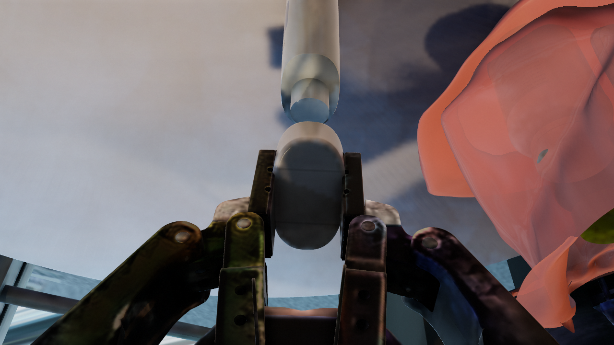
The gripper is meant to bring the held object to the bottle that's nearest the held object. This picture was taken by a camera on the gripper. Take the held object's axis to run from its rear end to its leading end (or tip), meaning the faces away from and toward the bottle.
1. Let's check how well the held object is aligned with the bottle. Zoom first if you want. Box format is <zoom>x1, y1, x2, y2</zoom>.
<zoom>190, 60, 420, 290</zoom>
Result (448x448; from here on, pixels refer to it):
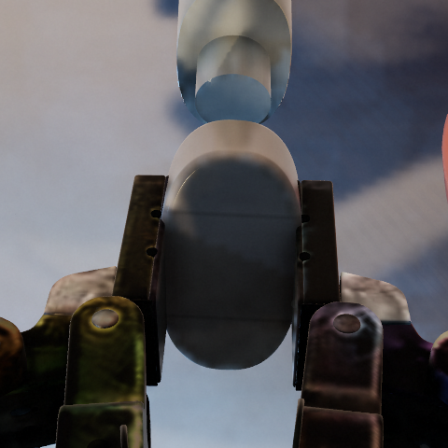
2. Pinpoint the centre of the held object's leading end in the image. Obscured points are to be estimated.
(230, 225)
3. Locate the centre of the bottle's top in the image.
(232, 103)
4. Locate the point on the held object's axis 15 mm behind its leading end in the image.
(229, 255)
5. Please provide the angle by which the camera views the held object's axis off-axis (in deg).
23
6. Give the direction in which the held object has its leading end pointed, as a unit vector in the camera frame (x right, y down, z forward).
[0.02, -0.38, 0.93]
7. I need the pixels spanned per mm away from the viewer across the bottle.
3.1
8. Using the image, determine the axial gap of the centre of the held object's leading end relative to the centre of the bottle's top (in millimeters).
40.9
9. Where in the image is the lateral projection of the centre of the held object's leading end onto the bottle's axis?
(228, 236)
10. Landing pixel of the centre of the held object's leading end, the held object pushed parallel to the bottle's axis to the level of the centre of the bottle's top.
(235, 91)
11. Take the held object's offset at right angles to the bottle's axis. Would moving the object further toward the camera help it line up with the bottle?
No
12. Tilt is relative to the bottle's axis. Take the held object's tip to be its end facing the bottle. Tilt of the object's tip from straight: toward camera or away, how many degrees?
Away, 27°
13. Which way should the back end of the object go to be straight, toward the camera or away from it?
Away from the camera, by 27°.
